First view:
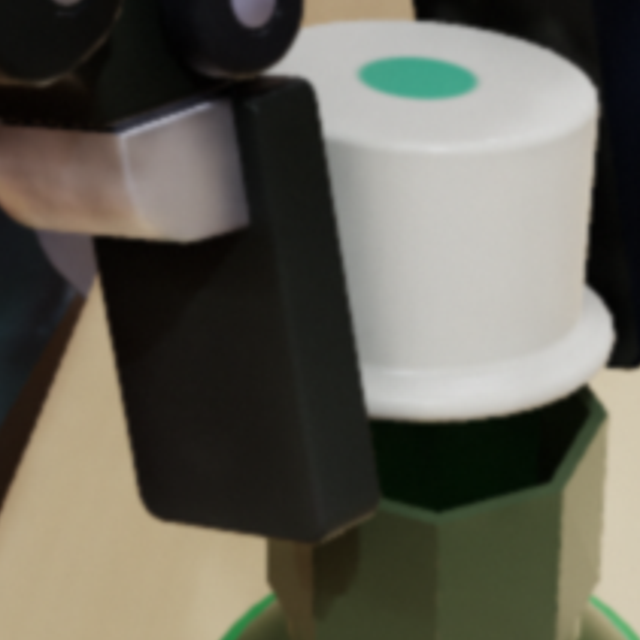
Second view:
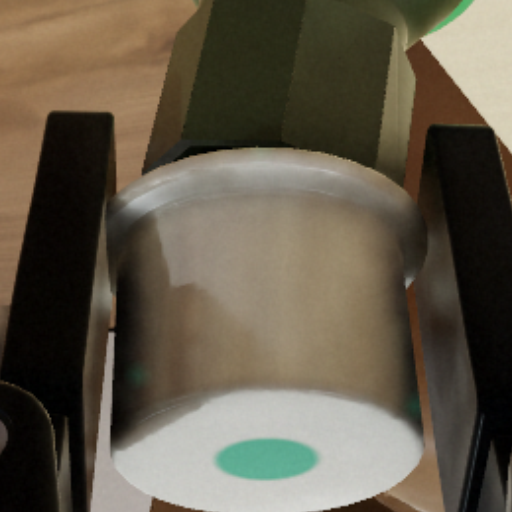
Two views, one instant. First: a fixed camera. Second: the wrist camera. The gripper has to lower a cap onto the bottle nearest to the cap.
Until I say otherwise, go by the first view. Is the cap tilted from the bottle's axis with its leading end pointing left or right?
left

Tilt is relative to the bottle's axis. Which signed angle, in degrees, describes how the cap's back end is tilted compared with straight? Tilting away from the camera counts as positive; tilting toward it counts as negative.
+14°

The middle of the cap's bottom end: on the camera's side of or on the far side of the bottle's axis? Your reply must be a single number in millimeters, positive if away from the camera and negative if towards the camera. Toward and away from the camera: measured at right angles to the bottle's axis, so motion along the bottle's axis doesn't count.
2.6

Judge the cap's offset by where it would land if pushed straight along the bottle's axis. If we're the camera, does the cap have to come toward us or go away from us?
toward us

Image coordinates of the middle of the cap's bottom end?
[401, 332]

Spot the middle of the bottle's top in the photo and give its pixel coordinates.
[436, 412]

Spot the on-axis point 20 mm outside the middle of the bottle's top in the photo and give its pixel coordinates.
[440, 226]

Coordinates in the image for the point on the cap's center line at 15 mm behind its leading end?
[412, 171]

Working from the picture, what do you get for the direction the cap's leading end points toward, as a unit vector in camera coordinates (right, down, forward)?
[-0.10, 0.92, 0.38]

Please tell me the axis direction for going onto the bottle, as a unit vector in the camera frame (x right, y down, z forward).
[-0.07, 0.80, 0.59]

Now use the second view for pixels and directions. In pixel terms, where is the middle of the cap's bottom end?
[258, 240]

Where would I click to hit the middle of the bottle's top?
[268, 200]

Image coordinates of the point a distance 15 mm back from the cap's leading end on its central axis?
[264, 374]

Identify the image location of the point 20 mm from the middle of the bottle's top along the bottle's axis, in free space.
[235, 375]

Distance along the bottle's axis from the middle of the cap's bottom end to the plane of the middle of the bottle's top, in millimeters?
6.7 mm

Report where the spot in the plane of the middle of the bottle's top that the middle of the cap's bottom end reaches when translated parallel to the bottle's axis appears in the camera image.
[268, 184]

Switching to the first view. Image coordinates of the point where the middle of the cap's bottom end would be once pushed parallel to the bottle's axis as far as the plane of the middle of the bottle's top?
[400, 393]

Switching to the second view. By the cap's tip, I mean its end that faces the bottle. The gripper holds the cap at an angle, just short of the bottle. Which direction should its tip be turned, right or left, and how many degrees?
Right, 12 degrees

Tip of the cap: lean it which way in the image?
Right
